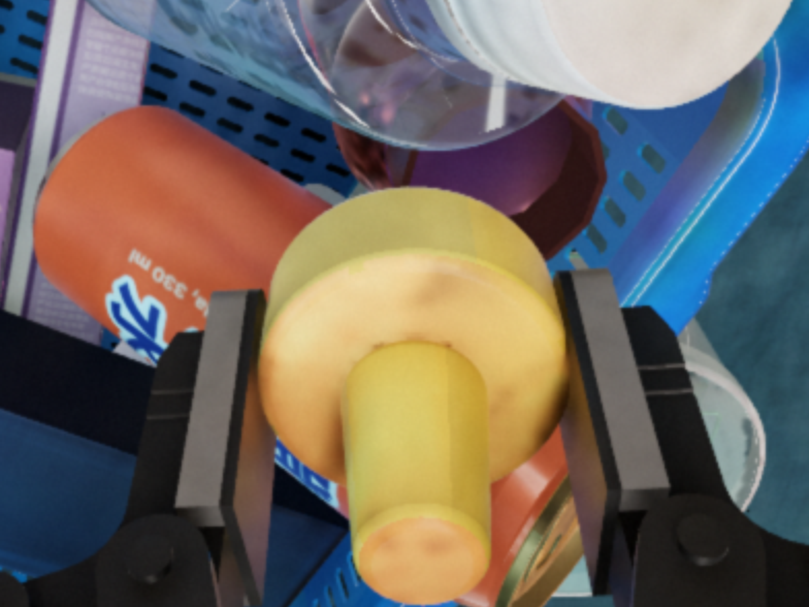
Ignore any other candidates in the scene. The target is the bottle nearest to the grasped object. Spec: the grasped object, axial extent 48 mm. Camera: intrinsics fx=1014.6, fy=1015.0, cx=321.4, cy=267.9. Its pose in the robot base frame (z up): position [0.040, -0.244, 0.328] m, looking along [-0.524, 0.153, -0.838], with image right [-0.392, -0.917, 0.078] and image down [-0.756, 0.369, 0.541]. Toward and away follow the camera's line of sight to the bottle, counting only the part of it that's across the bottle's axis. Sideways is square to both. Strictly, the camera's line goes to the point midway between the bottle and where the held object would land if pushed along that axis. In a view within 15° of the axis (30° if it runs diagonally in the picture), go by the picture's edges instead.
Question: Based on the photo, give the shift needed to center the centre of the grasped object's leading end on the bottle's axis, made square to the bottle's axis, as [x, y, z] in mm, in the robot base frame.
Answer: [-4.0, -19.8, 0.0]

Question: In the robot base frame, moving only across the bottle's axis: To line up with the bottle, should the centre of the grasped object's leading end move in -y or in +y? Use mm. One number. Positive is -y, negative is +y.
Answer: 19.8

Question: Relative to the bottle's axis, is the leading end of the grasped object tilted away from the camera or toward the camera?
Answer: away

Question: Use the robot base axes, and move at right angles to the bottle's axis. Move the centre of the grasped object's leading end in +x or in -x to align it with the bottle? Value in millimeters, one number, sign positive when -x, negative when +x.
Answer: 4.0

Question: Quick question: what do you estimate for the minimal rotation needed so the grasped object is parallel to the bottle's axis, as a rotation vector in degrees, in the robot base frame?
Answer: [6, -3, 0]

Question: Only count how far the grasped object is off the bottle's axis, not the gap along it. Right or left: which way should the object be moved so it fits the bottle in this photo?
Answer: right

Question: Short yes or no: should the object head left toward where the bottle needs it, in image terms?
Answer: No

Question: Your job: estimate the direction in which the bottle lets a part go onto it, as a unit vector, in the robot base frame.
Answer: [0.00, 0.00, -1.00]

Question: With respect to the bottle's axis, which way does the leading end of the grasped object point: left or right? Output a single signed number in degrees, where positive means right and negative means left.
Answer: 6

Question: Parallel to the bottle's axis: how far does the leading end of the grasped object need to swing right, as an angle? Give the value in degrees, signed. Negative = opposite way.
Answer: -6
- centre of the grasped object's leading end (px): [409, 307]
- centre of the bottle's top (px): [503, 188]
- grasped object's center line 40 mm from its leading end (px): [419, 510]
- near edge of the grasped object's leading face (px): [361, 190]
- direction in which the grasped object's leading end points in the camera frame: [0.04, -0.53, 0.84]
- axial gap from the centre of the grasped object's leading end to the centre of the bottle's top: 27.3 mm
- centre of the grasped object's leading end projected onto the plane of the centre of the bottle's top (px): [385, 214]
